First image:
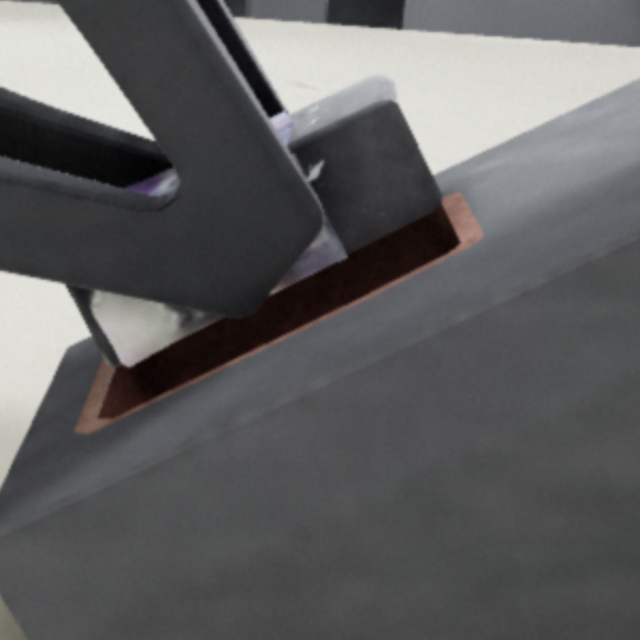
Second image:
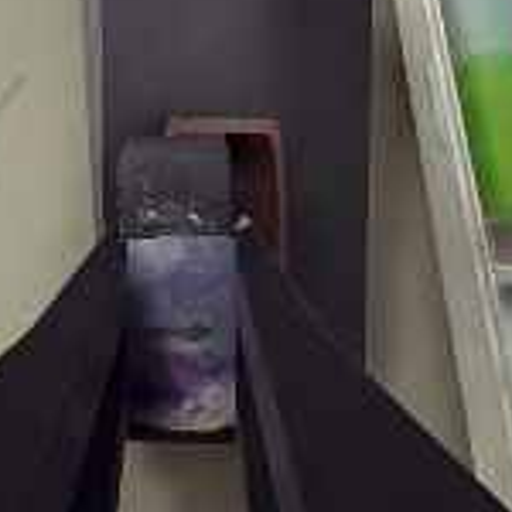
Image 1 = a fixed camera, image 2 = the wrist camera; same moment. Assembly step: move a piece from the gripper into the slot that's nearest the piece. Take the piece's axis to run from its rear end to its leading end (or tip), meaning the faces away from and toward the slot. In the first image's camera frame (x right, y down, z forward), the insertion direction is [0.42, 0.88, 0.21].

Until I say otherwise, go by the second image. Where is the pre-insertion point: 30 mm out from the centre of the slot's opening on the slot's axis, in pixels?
(235, 348)

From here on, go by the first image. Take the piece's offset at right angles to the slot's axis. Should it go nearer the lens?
Yes

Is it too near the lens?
No

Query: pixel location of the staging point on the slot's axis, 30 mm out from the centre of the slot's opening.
(152, 60)

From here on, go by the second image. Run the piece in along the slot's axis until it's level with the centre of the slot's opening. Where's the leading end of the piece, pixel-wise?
(184, 257)

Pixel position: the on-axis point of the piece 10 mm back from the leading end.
(182, 284)

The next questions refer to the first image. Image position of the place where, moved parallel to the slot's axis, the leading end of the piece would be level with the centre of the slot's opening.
(286, 280)

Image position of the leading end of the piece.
(279, 267)

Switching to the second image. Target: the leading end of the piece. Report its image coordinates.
(183, 261)

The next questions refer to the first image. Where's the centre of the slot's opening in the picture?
(280, 305)

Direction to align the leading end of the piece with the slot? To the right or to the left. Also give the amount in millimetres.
1.9 mm left

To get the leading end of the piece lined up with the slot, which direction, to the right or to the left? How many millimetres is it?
1.9 mm left

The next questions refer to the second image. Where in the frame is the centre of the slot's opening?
(226, 262)

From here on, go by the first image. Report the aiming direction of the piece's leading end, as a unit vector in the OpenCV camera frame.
[0.42, 0.88, 0.21]
